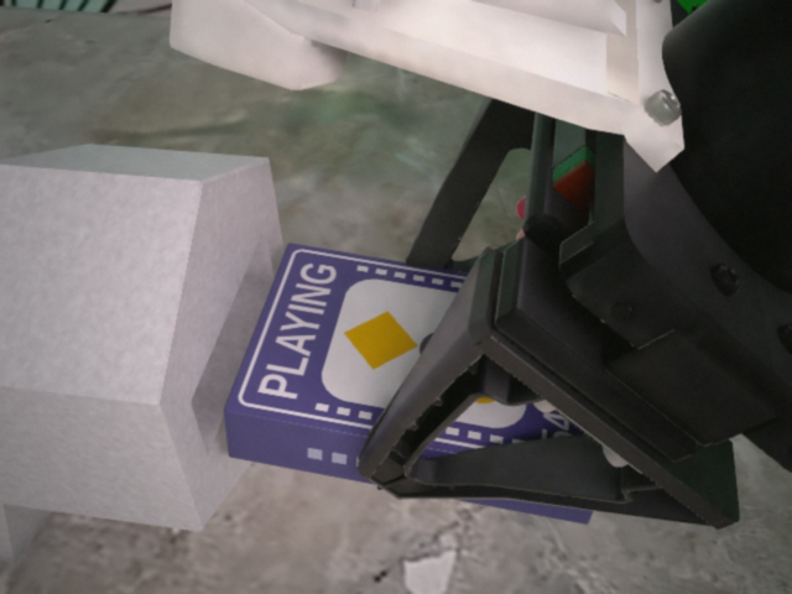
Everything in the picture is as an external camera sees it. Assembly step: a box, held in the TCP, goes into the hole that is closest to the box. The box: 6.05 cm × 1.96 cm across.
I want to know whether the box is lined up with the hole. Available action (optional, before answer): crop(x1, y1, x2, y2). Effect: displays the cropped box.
crop(130, 170, 520, 560)
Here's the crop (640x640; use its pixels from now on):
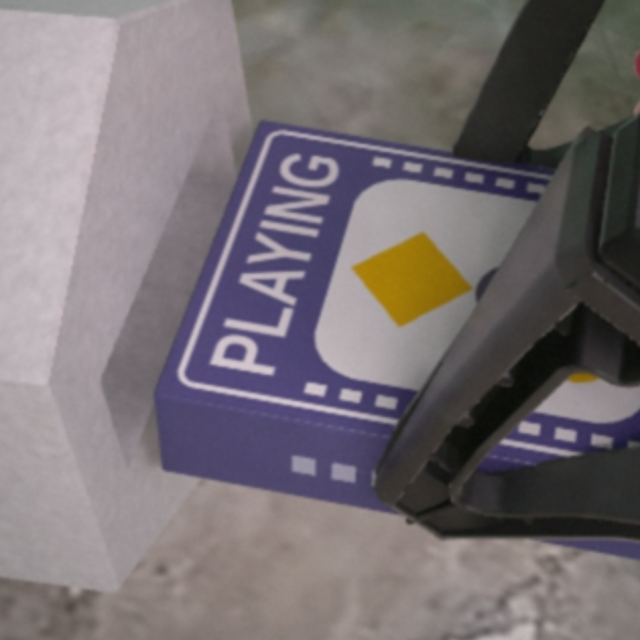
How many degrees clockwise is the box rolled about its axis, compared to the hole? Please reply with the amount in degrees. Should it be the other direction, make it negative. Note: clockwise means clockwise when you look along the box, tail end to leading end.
0
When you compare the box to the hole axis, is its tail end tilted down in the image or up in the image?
down
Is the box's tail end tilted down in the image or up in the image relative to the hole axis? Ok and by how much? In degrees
down, 4°
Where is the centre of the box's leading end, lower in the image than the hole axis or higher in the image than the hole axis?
lower
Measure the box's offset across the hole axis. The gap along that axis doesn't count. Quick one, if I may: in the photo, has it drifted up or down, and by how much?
Down, 1.5 mm
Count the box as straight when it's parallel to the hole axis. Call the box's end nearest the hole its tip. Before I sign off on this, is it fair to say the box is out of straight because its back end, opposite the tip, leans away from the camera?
Yes
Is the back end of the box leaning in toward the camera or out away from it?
away
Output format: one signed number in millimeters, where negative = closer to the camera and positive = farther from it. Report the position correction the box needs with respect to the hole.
-3.5
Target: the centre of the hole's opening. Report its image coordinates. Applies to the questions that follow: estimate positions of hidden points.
(177, 270)
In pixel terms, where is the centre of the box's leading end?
(212, 284)
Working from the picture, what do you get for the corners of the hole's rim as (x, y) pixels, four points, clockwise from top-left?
(221, 93), (238, 185), (127, 470), (99, 380)
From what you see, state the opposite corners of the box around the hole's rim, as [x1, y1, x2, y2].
[99, 93, 238, 470]
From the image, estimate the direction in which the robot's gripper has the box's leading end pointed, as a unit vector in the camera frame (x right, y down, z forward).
[-0.98, -0.17, 0.07]
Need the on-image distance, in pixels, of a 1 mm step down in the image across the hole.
6.3
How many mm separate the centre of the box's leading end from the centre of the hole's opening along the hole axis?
5.0 mm
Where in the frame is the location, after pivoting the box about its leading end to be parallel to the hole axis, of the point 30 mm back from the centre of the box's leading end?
(395, 304)
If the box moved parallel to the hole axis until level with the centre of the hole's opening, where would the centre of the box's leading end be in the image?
(183, 281)
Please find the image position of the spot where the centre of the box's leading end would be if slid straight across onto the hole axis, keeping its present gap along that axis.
(207, 274)
